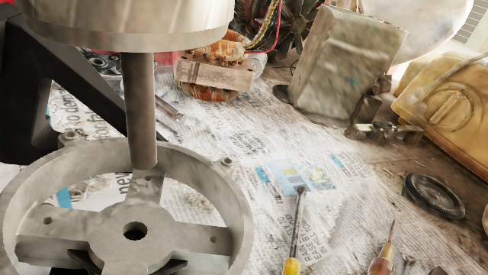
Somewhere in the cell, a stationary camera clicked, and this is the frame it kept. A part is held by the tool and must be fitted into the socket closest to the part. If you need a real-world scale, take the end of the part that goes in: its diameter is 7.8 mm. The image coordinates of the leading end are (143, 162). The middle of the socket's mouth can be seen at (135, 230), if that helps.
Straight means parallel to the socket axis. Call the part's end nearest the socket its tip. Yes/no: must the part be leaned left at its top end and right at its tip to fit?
no

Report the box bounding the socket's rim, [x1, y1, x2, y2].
[122, 221, 147, 240]

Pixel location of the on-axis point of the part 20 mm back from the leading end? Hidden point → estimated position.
(140, 102)

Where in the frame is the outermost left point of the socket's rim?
(122, 230)

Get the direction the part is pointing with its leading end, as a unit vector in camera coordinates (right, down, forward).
[-0.11, 0.84, 0.53]

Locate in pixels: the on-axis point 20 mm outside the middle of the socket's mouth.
(141, 188)

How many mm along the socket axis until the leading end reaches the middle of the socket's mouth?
30.5 mm

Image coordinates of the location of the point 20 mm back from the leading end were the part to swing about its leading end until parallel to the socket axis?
(152, 104)

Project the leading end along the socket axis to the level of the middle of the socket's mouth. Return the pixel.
(134, 230)
